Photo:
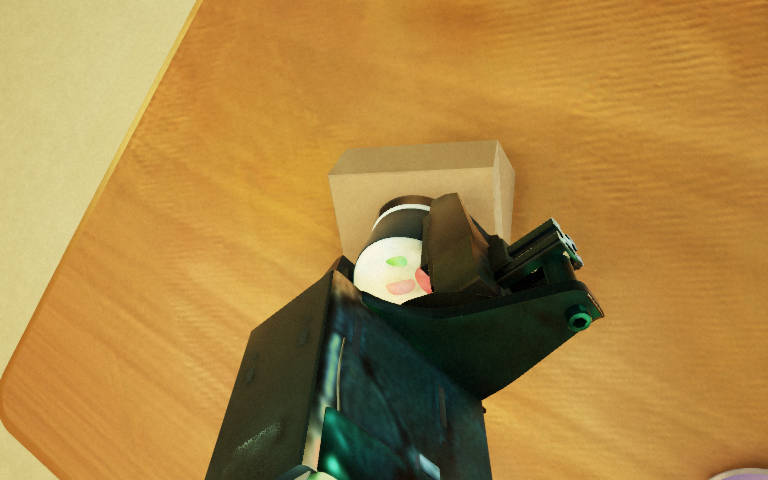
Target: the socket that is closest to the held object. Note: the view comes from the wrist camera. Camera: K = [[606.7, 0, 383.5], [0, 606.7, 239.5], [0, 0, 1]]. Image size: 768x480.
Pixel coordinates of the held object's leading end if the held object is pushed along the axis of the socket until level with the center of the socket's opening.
(421, 241)
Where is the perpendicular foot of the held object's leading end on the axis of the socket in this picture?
(419, 247)
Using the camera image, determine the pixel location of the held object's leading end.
(419, 248)
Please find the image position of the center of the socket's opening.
(422, 241)
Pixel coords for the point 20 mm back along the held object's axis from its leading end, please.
(411, 276)
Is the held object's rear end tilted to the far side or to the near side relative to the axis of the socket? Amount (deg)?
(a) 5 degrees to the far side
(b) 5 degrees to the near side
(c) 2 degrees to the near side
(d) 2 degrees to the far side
b
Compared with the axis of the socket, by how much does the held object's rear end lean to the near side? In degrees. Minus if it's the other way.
5
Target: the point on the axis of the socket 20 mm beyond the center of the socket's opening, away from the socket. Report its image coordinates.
(411, 272)
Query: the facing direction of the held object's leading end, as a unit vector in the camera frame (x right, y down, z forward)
[0.17, -0.42, 0.89]
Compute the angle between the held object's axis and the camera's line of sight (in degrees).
27
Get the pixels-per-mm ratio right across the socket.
2.9
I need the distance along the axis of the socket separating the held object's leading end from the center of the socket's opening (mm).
4.3
